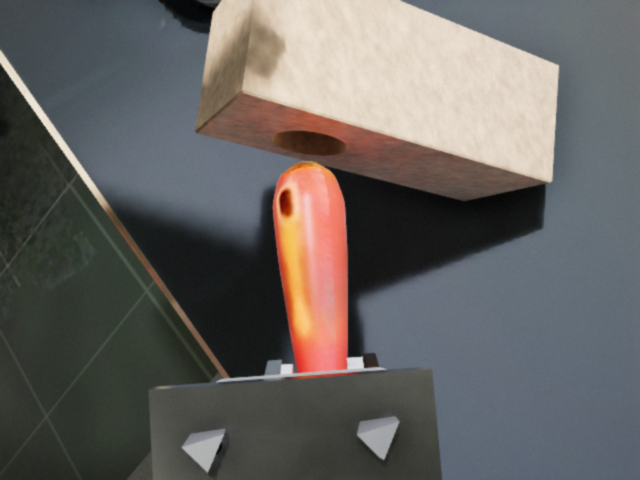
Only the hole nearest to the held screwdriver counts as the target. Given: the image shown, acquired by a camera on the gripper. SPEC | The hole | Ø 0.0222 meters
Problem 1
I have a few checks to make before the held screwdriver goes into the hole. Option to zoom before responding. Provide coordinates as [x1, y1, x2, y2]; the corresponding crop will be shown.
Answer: [160, 80, 470, 390]
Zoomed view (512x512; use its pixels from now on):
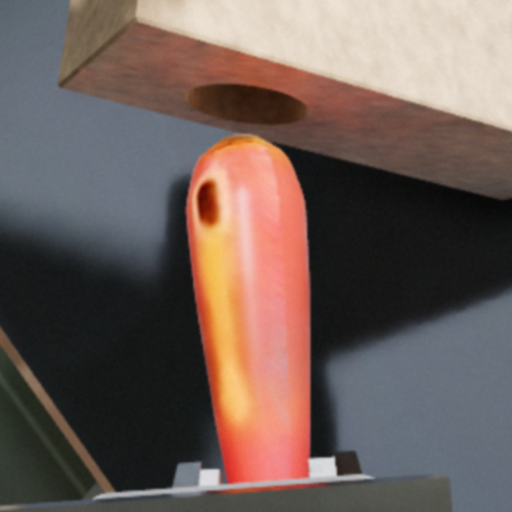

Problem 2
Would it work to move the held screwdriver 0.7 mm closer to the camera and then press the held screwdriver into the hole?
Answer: No. Swing the held screwdriver's rear end 11° left and 8° farther from the camera, pivoting on its leading end. Then make that move, and slide it straight in.

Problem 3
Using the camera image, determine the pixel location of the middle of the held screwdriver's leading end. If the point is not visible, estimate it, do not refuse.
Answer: (240, 142)

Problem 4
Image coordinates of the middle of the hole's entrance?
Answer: (247, 105)

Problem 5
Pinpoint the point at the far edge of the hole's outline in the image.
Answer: (244, 123)

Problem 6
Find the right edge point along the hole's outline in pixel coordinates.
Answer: (309, 113)

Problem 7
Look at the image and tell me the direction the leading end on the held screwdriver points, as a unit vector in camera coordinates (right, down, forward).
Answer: [-0.08, -0.96, 0.28]

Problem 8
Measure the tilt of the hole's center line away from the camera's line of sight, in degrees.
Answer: 72°

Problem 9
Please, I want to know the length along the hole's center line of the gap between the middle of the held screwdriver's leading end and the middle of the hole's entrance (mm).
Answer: 6.7 mm

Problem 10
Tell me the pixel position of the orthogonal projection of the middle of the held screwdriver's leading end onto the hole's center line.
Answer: (242, 141)

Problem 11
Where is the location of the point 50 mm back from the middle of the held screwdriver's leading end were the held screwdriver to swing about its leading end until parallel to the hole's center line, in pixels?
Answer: (205, 425)

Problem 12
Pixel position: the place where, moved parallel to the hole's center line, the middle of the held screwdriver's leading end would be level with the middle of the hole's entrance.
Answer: (244, 106)

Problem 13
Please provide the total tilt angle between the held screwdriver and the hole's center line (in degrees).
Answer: 14°
